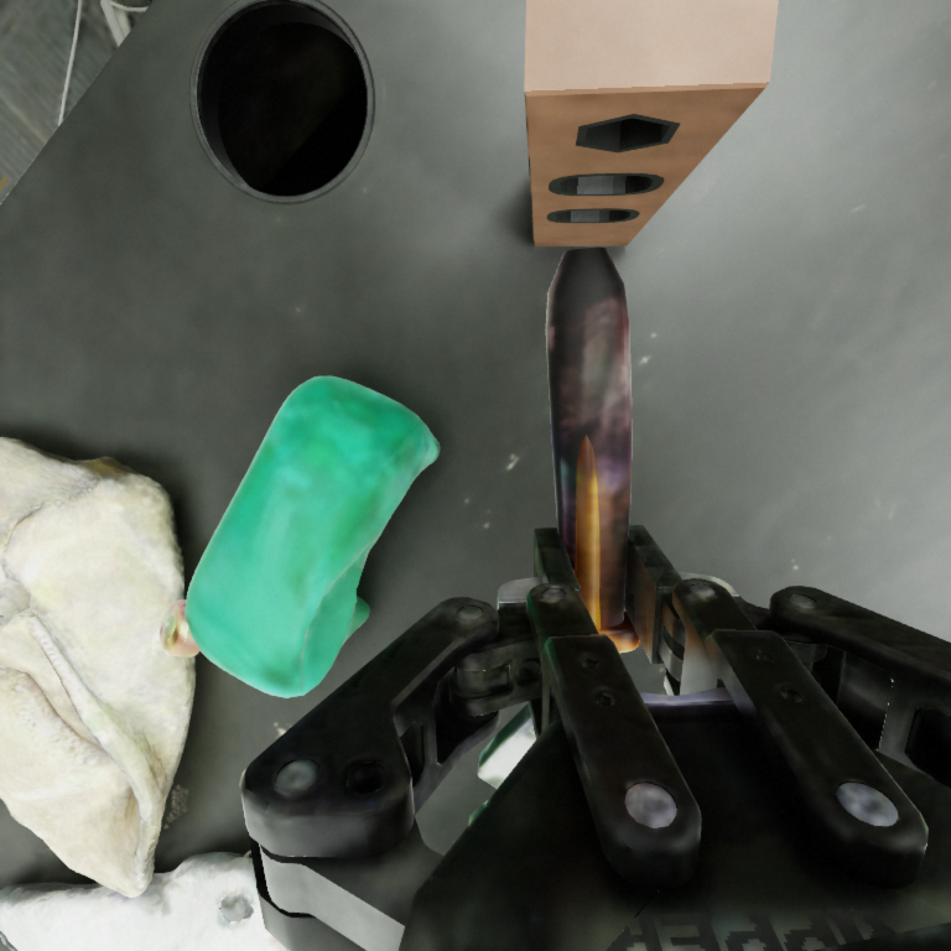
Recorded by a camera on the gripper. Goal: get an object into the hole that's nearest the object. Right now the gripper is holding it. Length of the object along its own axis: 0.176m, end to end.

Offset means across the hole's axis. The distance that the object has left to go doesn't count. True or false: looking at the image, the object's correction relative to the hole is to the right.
True
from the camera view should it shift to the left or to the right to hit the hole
to the right
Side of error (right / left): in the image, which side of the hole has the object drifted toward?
Left
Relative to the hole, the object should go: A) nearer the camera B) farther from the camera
B
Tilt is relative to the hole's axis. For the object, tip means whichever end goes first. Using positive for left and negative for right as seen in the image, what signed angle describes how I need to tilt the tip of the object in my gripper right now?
-3°
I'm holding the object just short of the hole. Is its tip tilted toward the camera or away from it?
Away from the camera.
